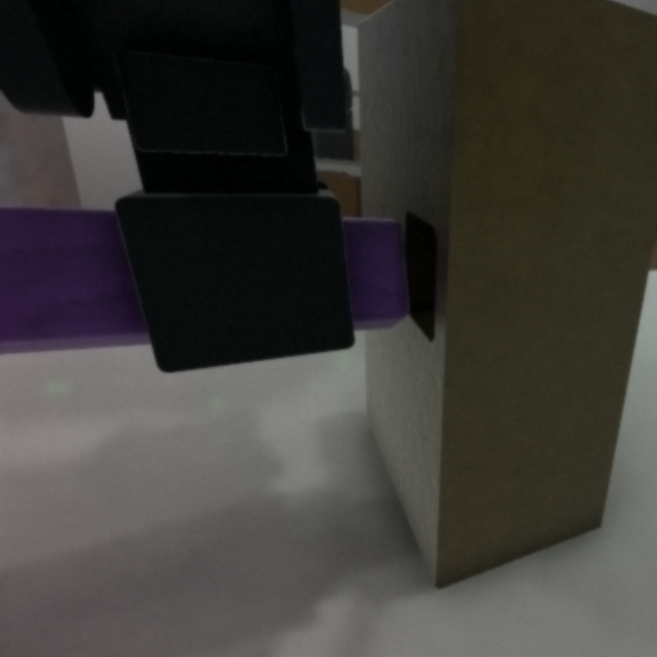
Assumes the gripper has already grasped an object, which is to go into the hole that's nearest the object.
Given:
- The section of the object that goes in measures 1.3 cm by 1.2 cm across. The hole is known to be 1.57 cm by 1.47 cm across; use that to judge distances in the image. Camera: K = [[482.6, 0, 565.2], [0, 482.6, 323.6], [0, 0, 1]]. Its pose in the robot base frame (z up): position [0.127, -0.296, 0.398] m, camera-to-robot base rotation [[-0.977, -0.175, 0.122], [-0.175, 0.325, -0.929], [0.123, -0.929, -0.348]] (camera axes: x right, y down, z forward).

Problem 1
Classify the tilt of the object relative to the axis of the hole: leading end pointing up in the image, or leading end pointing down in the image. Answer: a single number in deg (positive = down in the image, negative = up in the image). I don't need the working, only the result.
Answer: 1

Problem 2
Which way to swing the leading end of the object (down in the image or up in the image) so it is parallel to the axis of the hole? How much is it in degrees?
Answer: 1 degree up

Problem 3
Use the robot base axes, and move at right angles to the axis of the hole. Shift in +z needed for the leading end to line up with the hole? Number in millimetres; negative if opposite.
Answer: 0

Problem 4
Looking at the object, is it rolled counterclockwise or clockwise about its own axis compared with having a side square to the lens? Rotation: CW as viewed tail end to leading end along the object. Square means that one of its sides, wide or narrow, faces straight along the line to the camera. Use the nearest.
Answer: Counterclockwise

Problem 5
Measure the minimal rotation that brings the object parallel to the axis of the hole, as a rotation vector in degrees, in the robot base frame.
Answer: [0, 0, 4]

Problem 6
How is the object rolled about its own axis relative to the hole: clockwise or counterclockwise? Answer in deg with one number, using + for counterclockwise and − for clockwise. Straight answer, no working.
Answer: 28

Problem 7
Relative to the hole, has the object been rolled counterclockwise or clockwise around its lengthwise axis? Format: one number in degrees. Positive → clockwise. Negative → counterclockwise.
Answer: -28

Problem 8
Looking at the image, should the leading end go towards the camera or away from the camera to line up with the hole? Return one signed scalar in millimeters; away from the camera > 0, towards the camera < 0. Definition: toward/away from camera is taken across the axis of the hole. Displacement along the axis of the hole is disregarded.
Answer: 0

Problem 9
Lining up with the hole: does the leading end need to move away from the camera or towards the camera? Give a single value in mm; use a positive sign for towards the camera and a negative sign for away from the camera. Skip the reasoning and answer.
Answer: 0

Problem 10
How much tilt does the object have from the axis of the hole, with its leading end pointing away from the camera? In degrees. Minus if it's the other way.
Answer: -4

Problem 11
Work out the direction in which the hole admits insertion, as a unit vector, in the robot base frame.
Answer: [-0.74, -0.67, 0.00]

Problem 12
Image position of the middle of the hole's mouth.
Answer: (419, 274)

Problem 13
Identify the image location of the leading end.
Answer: (399, 276)

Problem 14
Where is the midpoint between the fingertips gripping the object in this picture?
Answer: (271, 341)

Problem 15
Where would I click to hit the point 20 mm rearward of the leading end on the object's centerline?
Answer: (222, 280)

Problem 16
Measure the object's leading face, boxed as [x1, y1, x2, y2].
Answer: [388, 217, 412, 328]

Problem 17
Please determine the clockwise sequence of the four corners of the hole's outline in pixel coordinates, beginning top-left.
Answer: (405, 208), (437, 229), (434, 346), (404, 309)

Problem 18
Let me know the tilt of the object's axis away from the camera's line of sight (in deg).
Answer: 80

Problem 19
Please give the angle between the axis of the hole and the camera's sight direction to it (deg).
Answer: 74

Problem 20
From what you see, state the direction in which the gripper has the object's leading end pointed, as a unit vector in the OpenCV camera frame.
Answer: [0.87, -0.07, 0.48]

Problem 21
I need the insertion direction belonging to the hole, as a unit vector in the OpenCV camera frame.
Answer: [0.84, -0.09, 0.53]

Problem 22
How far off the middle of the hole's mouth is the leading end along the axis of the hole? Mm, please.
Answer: 3 mm

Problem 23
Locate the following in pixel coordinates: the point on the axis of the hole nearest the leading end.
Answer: (399, 275)
